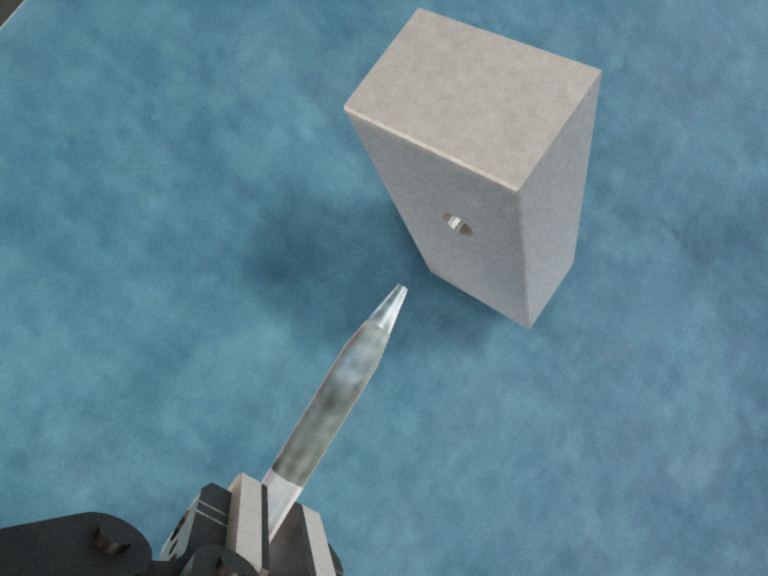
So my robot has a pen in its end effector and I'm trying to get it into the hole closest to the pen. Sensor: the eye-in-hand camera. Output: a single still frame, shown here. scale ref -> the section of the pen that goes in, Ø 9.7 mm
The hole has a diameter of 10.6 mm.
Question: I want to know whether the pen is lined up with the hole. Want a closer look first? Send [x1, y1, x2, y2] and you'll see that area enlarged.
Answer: [280, 150, 560, 430]
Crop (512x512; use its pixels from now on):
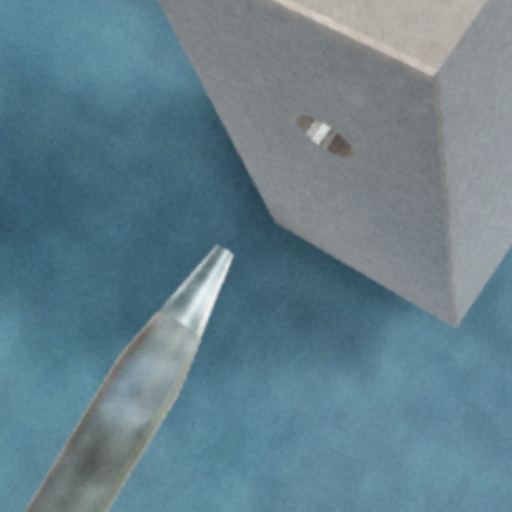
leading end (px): [224, 250]
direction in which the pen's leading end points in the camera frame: [0.51, -0.84, 0.19]
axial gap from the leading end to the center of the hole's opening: 24.6 mm
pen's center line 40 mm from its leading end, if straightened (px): [56, 487]
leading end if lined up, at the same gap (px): [233, 266]
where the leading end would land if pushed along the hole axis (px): [321, 113]

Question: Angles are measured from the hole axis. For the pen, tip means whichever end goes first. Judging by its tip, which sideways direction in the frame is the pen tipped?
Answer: Left

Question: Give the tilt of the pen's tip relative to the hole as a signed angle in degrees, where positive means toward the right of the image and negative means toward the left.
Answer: -4°

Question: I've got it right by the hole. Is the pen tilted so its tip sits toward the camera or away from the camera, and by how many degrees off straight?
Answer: Tip away from the camera, 4°

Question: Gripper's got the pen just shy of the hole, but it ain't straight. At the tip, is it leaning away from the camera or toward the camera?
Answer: Away

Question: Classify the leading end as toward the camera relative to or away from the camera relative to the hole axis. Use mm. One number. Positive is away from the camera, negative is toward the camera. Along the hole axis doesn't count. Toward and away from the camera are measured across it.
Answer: -8.5

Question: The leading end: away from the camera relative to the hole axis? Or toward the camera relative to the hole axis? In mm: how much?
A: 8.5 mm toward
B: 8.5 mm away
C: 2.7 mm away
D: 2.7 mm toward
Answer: A
